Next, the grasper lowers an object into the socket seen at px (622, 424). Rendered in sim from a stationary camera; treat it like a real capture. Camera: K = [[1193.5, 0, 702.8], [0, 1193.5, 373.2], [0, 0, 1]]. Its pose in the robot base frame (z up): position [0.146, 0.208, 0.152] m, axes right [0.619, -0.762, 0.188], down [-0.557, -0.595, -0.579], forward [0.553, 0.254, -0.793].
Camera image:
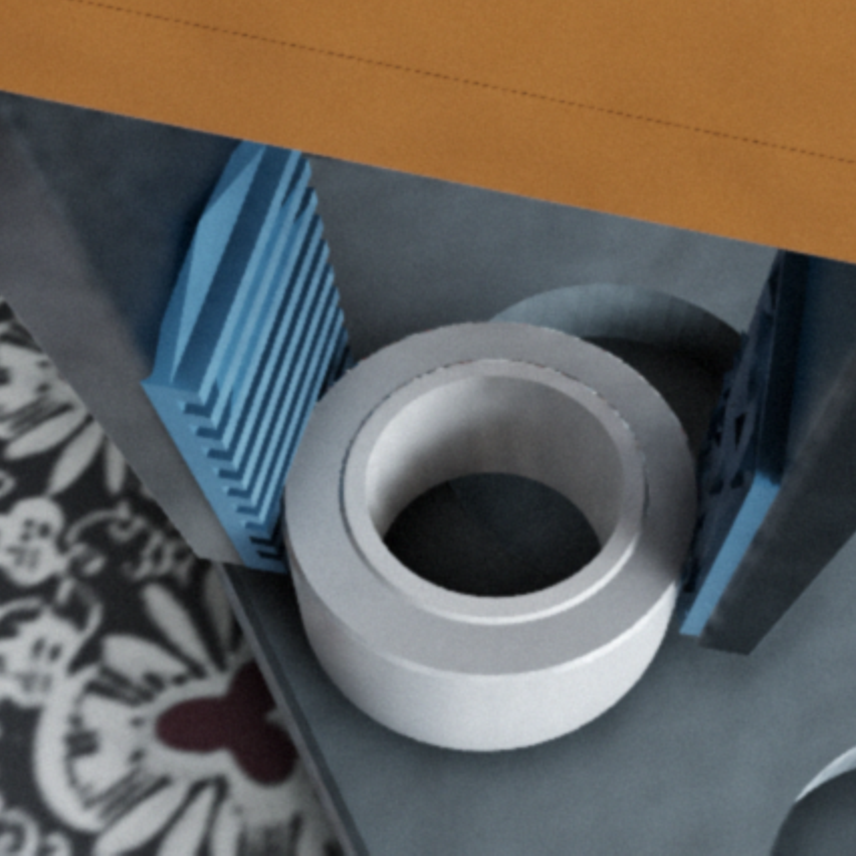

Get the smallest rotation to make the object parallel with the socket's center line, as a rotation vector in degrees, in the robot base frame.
[1, 1, 0]
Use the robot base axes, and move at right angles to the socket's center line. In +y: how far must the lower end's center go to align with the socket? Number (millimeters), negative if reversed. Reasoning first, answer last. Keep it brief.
Move right ≈ 11.4 mm, along [0.56, -0.83, 0.00]
Move away from the camera ≈ 22.0 mm, along [0.83, 0.56, 0.00]
y: 11.4 × -0.83 + 22.0 × 0.56 = 2.9 mm
So: +2.9
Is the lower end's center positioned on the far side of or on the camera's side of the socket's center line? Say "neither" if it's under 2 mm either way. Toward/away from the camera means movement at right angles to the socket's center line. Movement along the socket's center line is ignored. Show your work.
Lower end at [492, 569], socket at [622, 424]
Gap along the axis ≈ 0.5 mm
Pushed straight in, it lands at [491, 571]
Its miss has a component of 167.5 px towards the camera
Scale that way ≈ 7.62 px/mm
Offset = 167.5 / 7.62 = 22.0 mm
So: Camera's side
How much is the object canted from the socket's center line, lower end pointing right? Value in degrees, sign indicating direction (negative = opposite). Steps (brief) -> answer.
Lower end at [492, 569]
10 mm back along its center line: [495, 524]
If it were straight, that would be at [496, 525]
The difference has a component of 1.9 px left
At about 9.99 px/mm, that's 1.9 / 9.99 = 0.2 mm
Its upper end leans asin(0.2 / 10) = 1° that way, so its lower end points right
So: +1
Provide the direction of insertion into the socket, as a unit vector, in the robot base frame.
[0.00, 0.00, -1.00]
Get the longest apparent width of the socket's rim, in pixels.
363 px
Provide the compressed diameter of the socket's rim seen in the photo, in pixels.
301 px
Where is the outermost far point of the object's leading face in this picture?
[524, 419]
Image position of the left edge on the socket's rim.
[440, 391]
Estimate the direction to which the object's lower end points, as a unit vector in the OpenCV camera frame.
[-0.17, 0.58, 0.79]
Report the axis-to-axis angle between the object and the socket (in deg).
1°
